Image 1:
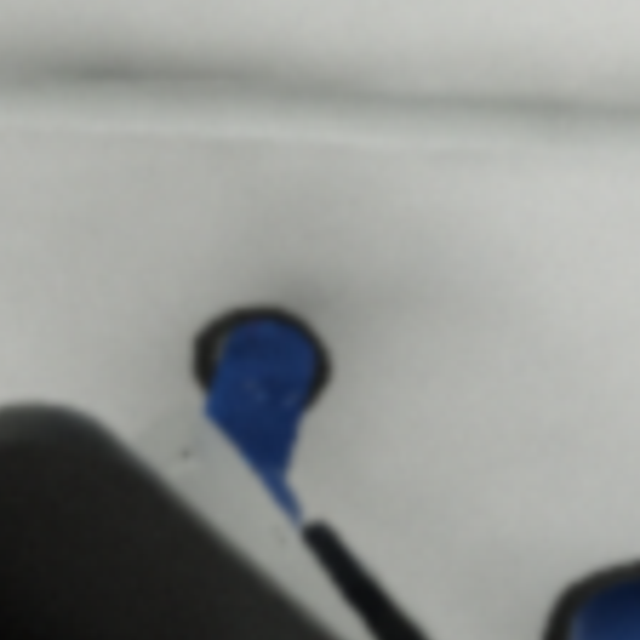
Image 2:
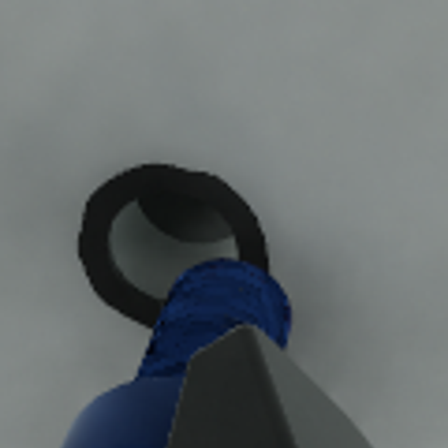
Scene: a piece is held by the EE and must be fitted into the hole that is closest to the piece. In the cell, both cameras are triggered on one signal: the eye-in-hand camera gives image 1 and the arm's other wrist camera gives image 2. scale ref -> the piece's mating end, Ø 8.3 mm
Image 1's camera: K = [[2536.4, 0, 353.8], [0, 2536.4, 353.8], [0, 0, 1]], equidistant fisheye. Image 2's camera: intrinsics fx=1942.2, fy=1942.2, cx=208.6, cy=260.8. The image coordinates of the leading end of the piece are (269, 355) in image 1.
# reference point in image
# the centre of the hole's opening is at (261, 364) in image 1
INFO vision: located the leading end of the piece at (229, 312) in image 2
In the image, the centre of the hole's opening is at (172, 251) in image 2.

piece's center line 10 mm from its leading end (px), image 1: (249, 429)
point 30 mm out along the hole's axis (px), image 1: (208, 591)
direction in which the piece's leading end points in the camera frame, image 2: [0.16, -0.43, 0.89]
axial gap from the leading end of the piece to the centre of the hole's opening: 4 mm
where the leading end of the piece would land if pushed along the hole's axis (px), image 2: (238, 280)
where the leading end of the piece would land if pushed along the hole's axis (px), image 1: (276, 324)
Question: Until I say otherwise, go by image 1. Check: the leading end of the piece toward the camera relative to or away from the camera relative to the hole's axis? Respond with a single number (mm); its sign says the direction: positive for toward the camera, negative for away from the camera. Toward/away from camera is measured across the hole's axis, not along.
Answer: 5
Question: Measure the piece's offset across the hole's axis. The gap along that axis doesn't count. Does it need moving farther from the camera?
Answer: Yes.
